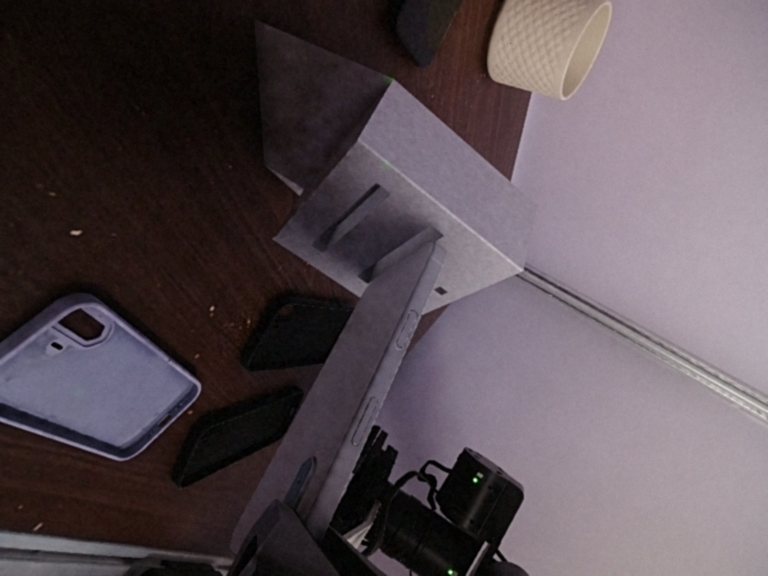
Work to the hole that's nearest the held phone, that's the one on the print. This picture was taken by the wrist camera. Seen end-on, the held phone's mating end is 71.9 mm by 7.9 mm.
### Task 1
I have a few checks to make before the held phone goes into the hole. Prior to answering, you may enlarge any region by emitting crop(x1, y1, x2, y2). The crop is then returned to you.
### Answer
crop(230, 166, 640, 576)
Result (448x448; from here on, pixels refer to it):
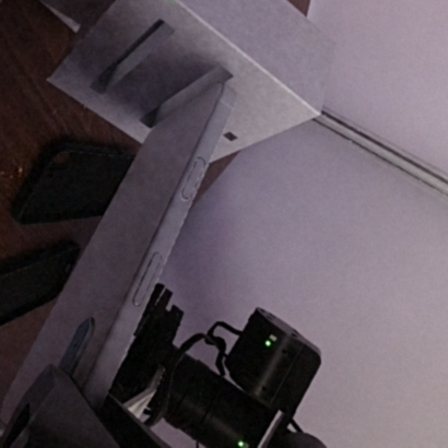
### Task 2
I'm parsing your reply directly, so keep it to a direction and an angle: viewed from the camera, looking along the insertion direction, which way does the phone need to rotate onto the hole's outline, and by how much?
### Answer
clockwise 2°
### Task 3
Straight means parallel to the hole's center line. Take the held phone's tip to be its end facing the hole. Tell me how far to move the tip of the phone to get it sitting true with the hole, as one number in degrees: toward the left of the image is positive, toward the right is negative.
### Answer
4°
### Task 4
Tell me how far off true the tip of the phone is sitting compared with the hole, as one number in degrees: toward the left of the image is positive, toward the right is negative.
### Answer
-4°
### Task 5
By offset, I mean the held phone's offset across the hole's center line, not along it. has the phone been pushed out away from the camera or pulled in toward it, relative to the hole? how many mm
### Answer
pulled in toward the camera, 4 mm
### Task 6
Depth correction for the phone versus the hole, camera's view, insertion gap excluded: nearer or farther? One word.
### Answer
farther
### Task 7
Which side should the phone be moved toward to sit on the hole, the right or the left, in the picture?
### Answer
left
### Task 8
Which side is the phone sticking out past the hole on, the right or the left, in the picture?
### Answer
right
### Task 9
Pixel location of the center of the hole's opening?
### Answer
(180, 100)
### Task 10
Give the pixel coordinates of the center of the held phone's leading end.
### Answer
(193, 106)
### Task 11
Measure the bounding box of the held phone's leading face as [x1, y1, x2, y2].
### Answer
[157, 77, 235, 130]
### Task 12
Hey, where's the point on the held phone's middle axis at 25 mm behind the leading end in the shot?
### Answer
(172, 147)
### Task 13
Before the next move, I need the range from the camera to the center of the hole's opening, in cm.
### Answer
24.1 cm
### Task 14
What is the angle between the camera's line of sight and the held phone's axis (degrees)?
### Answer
54
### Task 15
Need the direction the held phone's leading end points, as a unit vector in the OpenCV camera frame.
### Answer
[0.39, -0.76, 0.52]
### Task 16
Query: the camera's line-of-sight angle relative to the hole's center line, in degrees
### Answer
54
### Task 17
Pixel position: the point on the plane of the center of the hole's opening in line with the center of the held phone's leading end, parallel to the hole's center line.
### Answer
(194, 101)
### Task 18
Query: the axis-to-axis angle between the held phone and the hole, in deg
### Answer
4
